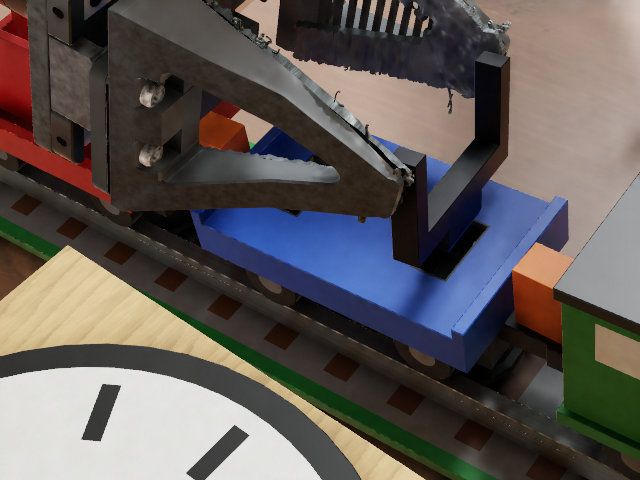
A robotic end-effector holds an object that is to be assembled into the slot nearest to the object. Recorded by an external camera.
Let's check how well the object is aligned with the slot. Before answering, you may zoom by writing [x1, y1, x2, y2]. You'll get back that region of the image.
[330, 100, 570, 340]
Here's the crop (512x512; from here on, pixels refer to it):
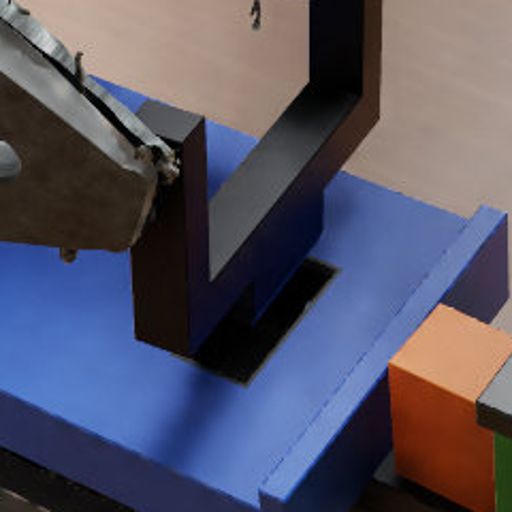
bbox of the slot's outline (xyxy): [181, 246, 332, 380]
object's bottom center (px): (262, 278)
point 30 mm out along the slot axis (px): (238, 150)
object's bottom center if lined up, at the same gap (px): (254, 291)
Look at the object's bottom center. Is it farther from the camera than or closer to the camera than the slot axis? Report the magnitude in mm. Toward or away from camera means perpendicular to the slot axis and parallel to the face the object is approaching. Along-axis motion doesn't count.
2.3 mm farther
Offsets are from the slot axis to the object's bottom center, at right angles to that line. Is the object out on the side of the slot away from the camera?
Yes
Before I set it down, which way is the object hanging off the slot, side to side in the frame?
Right
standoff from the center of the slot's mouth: 3.9 mm
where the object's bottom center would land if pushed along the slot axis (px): (265, 298)
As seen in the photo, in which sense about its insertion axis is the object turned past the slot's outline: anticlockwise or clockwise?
anticlockwise
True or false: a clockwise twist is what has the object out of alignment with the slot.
False
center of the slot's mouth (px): (257, 311)
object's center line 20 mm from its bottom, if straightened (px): (251, 171)
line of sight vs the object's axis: 49°
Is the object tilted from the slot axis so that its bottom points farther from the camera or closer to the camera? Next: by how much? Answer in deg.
6° closer
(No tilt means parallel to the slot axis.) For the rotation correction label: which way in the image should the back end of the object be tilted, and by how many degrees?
Left, 4°
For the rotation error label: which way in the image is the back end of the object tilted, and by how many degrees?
Right, 4°
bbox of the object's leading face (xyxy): [203, 228, 321, 330]
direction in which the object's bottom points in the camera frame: [0.08, 0.75, 0.66]
